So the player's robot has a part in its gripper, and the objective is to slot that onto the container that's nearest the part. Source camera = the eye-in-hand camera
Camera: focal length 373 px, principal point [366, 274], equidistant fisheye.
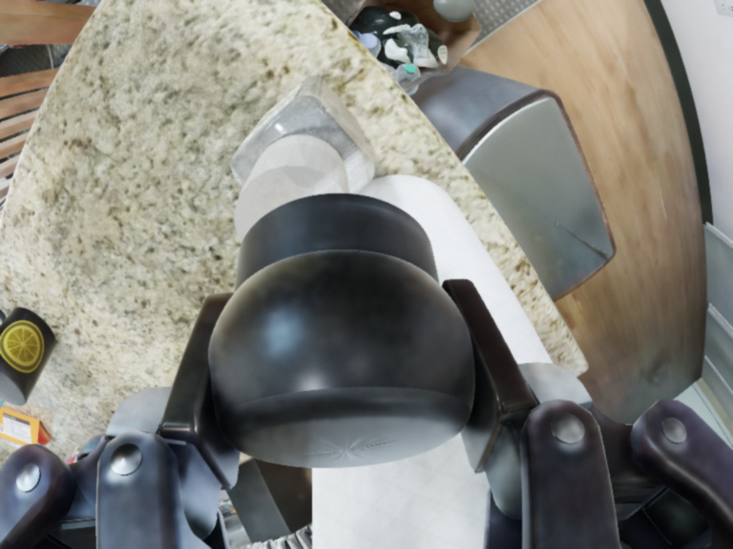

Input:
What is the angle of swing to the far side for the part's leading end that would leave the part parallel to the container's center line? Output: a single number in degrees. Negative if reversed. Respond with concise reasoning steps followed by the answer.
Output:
If it were straight, the part would be seen about 35° from end-on
It's seen about 49° from end-on
Its back end leans 49 - 35 = 14° to the far side, so its leading end points to the near side
Answer: 14
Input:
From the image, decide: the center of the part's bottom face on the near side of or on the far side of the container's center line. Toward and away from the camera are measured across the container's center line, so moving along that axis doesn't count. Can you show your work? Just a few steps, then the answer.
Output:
Leading end at [335, 270], container at [293, 222]
Gap along the axis ≈ 40.7 mm
Pushed straight on, it lands at [332, 201]
Its miss has a component of 23.0 px to the near side
Scale that way ≈ 2.63 px/mm
Offset = 23.0 / 2.63 = 8.7 mm
Answer: near side
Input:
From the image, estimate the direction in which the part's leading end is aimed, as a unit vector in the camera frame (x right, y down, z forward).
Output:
[-0.09, -0.76, 0.64]
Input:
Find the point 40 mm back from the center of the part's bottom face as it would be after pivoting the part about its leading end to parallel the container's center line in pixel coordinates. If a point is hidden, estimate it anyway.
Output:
[344, 410]
